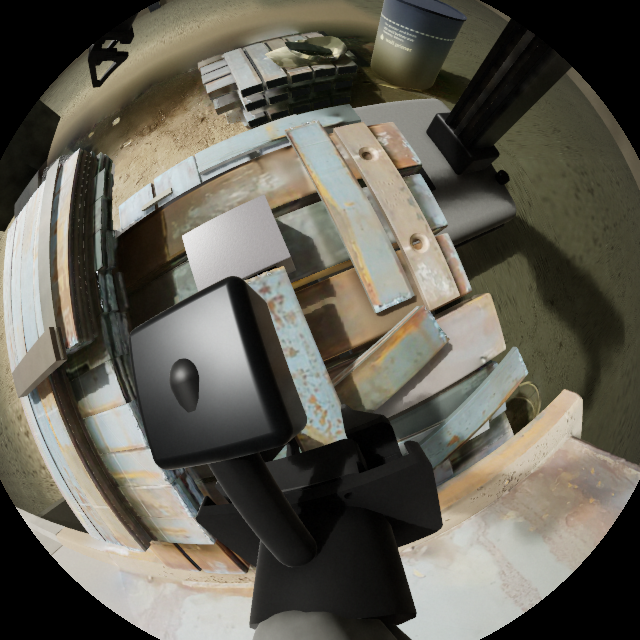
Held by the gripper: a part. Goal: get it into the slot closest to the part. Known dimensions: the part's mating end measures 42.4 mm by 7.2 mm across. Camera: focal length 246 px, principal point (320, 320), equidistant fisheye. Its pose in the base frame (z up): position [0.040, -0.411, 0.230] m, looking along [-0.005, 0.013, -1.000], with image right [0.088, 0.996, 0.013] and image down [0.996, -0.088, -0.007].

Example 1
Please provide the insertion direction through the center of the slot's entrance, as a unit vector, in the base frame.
[-0.95, -0.31, 0.00]

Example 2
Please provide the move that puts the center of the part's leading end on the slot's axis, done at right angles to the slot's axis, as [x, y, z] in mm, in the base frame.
[2.1, -6.4, -13.4]

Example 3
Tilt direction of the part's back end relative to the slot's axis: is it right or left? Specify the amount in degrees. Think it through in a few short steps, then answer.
Leading end at (256, 275)
50 mm back along its center line: (281, 338)
If it were straight, that would be at (282, 338)
The difference has a component of 1.0 px left
At about 1.38 px/mm, that's 1.0 / 1.38 = 0.7 mm
Its back end leans asin(0.7 / 50) = 1° that way, so its leading end points right
So: 1° left

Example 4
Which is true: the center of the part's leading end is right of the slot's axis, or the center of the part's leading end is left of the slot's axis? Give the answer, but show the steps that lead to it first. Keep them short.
Leading end at (256, 275), slot at (251, 278)
Gap along the axis ≈ 3.8 mm
Pushed straight in, it lands at (255, 271)
Its miss has a component of 5.7 px right
Scale that way ≈ 1.29 px/mm
Offset = 5.7 / 1.29 = 4.4 mm
So: Right

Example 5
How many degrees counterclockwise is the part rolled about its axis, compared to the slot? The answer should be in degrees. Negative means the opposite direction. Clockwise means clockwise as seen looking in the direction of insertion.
-8

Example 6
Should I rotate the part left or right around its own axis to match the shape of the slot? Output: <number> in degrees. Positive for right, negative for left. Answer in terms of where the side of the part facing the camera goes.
-8

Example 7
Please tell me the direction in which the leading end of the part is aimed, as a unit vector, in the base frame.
[-0.95, -0.30, -0.01]

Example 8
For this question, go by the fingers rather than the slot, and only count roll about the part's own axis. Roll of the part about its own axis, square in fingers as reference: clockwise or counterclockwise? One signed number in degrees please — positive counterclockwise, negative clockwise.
-11

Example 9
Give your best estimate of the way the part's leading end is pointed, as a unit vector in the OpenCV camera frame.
[-0.38, -0.92, 0.01]

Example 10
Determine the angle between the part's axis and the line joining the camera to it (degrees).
75

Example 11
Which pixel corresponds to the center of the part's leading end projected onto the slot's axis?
(253, 282)
